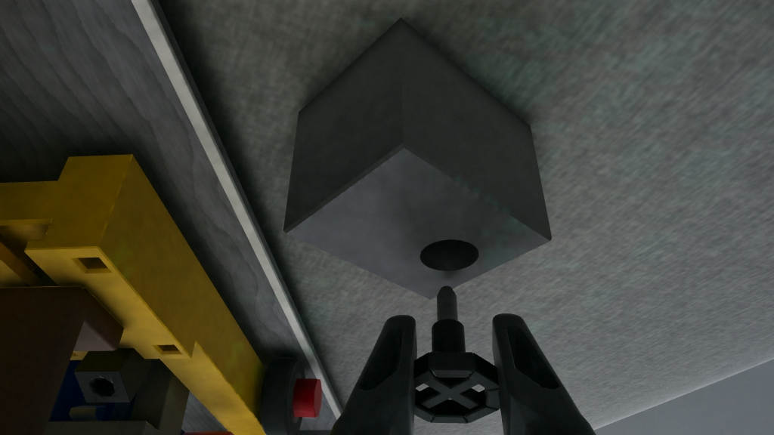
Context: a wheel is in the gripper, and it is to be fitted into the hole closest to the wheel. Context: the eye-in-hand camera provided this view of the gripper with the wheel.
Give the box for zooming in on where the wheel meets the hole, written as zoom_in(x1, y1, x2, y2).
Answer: zoom_in(310, 175, 570, 435)
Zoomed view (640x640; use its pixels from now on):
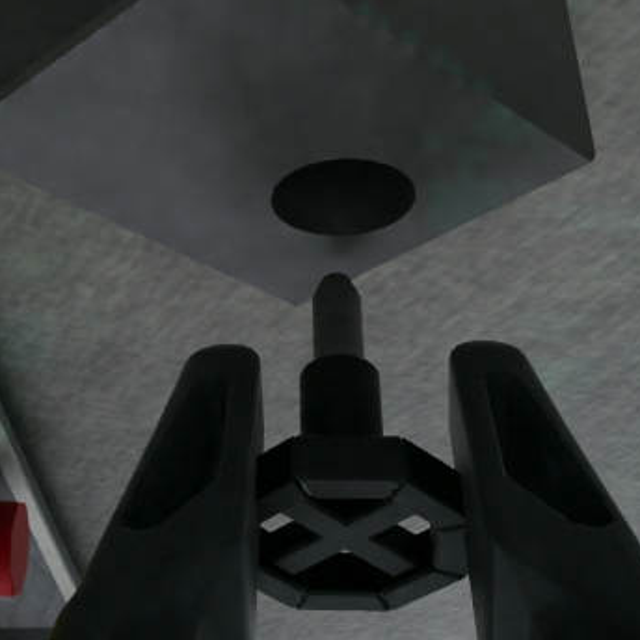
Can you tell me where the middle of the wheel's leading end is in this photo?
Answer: (335, 280)
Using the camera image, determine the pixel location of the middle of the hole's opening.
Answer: (343, 198)
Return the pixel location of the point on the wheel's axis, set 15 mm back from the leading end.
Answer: (341, 414)
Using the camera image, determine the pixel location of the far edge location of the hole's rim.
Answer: (345, 235)
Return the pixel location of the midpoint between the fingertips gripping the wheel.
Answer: (343, 437)
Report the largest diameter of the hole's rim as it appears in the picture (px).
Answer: 146 px
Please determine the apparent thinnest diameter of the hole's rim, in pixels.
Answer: 77 px
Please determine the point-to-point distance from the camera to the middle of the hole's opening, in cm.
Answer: 13.0 cm
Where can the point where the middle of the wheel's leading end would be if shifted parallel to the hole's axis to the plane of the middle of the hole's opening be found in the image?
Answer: (334, 254)
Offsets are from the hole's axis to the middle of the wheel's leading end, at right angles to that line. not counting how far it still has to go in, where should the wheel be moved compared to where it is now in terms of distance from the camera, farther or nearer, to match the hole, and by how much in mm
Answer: nearer, 9.8 mm
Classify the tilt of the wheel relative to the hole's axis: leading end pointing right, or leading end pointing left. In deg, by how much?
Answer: Right, 1°
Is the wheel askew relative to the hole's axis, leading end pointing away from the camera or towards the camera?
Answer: Away
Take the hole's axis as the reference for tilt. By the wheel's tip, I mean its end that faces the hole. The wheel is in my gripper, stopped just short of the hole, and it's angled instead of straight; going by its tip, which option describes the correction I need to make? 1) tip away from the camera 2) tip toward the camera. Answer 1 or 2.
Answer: 2
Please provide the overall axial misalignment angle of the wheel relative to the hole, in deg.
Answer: 12°
